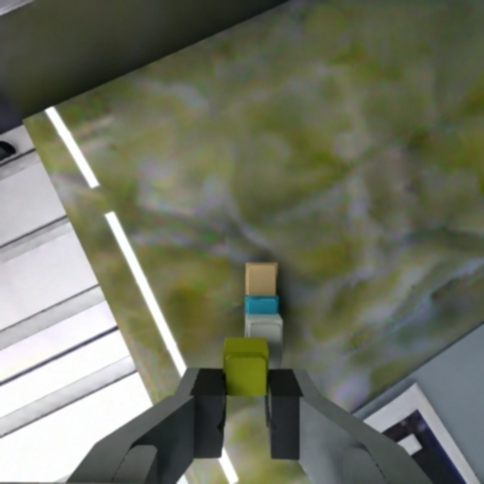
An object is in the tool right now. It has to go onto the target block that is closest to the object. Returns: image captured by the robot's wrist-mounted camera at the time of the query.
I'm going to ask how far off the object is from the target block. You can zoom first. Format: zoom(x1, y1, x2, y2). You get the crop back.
zoom(190, 290, 310, 410)
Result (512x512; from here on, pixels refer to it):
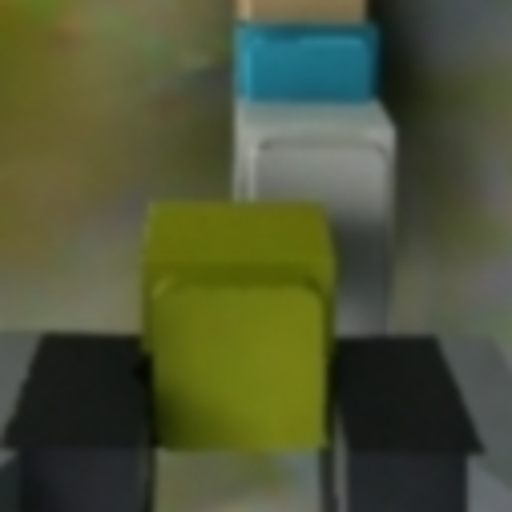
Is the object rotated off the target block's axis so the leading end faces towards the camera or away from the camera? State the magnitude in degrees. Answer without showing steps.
Towards, 4.7°
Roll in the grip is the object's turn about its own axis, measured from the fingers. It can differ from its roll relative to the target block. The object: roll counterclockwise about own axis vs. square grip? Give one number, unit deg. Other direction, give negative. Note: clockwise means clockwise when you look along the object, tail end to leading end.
0.8
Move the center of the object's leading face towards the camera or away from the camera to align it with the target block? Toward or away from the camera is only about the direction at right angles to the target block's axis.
Away
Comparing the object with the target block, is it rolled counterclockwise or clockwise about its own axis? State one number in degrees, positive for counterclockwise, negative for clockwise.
1.0
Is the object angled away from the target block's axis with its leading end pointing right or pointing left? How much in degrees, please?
Right, 1.0°
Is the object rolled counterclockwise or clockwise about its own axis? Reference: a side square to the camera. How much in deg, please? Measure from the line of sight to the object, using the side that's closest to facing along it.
Clockwise, 1.2°
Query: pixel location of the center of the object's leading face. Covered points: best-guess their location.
[237, 284]
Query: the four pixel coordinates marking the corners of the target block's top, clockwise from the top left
[249, 143], [389, 144], [387, 370], [247, 368]
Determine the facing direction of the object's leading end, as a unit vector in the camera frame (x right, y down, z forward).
[0.00, -0.05, 1.00]
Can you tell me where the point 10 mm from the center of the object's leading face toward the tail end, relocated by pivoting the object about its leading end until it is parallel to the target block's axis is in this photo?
[240, 348]
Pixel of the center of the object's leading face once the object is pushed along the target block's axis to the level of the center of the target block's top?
[236, 255]
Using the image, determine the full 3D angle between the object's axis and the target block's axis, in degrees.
4.8°
